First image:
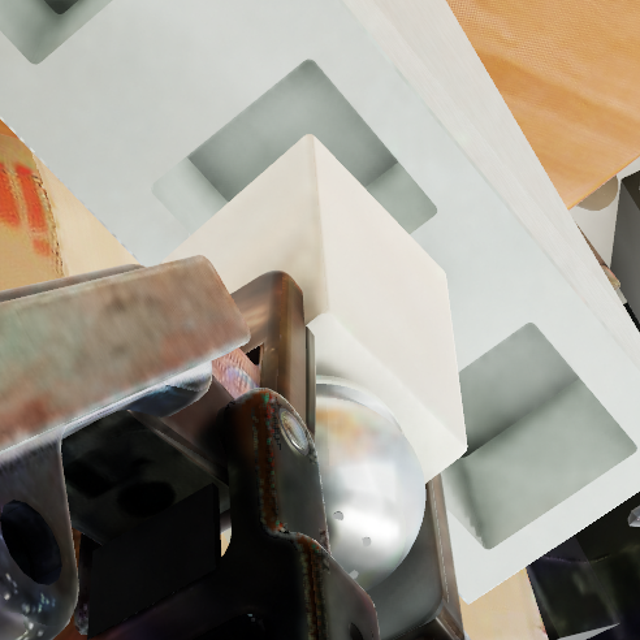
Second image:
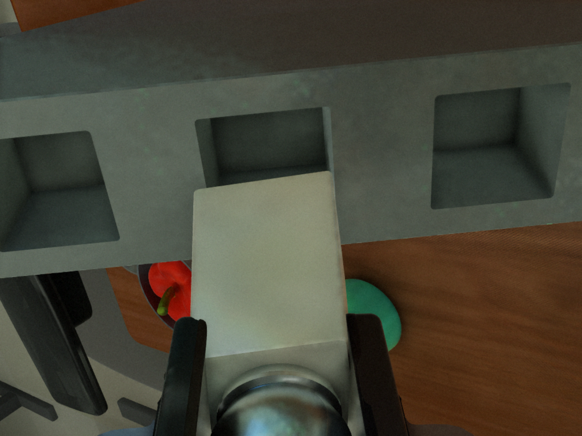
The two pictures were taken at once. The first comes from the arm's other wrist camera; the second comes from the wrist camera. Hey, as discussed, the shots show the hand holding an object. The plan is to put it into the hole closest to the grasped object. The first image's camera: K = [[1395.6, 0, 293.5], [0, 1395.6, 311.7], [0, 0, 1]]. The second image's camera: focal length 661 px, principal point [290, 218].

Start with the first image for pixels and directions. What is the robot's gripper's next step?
Turn the object 3.0° clockwise, as seen from its tail end. Then slide it straight in.
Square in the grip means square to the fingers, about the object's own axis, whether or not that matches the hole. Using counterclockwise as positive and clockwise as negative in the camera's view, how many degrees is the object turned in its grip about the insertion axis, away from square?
+7.8°
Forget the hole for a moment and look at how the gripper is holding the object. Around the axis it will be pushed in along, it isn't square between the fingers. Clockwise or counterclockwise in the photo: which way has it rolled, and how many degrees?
counterclockwise, 7.8 degrees
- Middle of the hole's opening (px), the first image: [295, 199]
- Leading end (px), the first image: [302, 269]
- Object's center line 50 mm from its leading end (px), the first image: [314, 422]
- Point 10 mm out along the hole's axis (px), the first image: [297, 219]
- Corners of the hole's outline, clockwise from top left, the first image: [147, 188], [310, 55], [440, 211], [281, 331]
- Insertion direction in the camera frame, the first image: [-0.03, -0.43, 0.90]
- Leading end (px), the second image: [272, 235]
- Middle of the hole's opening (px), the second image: [269, 172]
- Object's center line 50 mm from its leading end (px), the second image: [278, 378]
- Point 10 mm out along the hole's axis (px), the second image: [269, 189]
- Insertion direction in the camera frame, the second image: [-0.05, -0.55, 0.83]
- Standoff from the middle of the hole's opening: 33.3 mm
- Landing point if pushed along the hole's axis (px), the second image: [269, 172]
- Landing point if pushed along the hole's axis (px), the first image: [295, 198]
